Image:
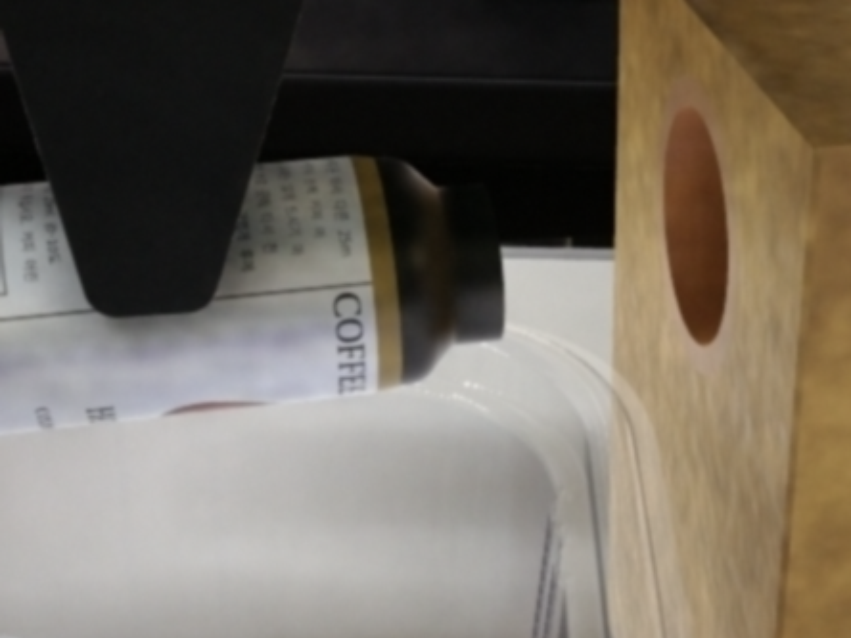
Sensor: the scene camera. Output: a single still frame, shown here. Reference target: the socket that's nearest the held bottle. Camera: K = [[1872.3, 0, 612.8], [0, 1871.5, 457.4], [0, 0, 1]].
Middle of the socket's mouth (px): (694, 226)
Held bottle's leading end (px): (490, 262)
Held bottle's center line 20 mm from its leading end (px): (292, 281)
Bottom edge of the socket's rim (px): (703, 346)
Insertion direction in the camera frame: [0.97, -0.10, 0.21]
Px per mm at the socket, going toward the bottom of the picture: 9.0
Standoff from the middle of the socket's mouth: 25 mm
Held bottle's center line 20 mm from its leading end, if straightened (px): (291, 279)
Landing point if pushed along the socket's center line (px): (730, 242)
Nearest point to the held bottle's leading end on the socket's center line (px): (469, 245)
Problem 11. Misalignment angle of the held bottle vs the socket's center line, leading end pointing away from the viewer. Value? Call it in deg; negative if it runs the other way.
-1
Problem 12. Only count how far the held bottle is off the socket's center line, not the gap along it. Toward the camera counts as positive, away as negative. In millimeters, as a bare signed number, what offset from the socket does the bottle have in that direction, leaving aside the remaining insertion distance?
14
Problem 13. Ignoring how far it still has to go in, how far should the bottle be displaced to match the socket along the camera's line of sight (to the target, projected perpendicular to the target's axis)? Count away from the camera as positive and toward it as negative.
+14 mm
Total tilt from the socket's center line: 1°
